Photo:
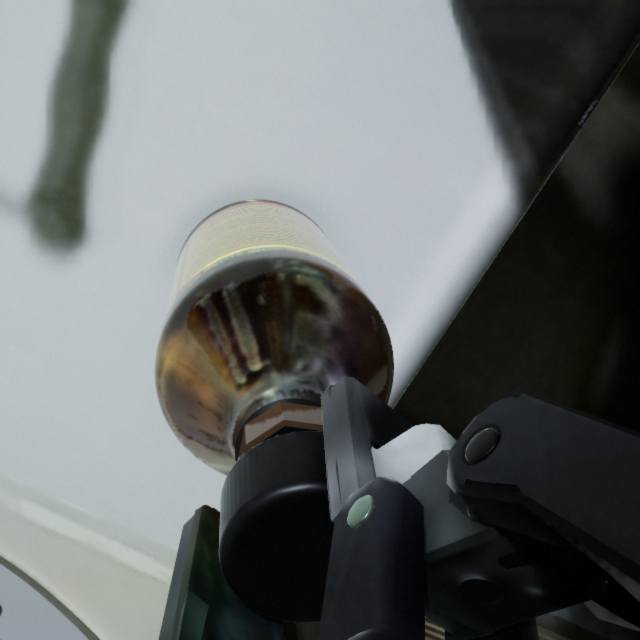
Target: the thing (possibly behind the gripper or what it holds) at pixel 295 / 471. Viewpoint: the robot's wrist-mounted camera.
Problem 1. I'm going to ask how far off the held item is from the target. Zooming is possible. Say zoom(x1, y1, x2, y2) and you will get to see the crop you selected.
zoom(120, 270, 450, 600)
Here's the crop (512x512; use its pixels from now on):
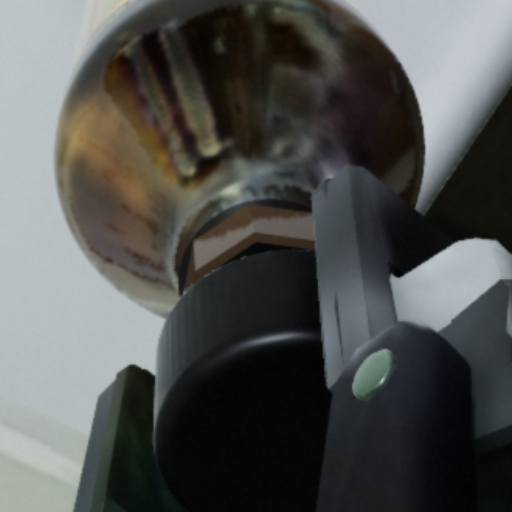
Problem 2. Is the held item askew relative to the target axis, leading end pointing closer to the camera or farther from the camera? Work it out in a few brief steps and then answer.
If it were straight, the held item would be seen about 31° from end-on
It's seen about 39° from end-on
Its rear end leans 39 - 31 = 8° farther from the camera, so its leading end points closer to the camera
Answer: closer
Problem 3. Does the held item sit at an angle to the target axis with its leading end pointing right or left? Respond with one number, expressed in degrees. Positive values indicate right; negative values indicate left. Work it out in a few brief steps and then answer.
Leading end at [287, 358]
10 mm back along its center line: [292, 415]
If it were straight, that would be at [297, 405]
The difference has a component of 6.8 px left
At about 9.05 px/mm, that's 6.8 / 9.05 = 0.8 mm
Its rear end leans asin(0.8 / 10) = 5° that way, so its leading end points right
Answer: 5
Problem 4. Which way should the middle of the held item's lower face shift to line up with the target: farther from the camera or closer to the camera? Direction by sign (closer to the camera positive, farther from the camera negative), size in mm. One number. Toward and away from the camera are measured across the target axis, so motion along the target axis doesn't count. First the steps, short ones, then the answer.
Leading end at [287, 358], target at [272, 313]
Gap along the axis ≈ 25.1 mm
Pushed straight on, it lands at [268, 264]
Its miss has a component of 48.8 px closer to the camera
Scale that way ≈ 6.4 px/mm
Offset = 48.8 / 6.4 = 7.6 mm
Answer: -7.6
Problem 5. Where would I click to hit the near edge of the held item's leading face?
[264, 249]
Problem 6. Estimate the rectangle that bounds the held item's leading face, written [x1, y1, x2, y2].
[157, 248, 416, 457]
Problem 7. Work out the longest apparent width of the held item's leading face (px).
261 px
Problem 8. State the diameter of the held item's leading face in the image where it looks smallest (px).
209 px
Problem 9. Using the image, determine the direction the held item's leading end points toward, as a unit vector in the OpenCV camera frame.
[-0.07, -0.42, 0.90]
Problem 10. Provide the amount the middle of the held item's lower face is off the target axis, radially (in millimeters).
7.7 mm
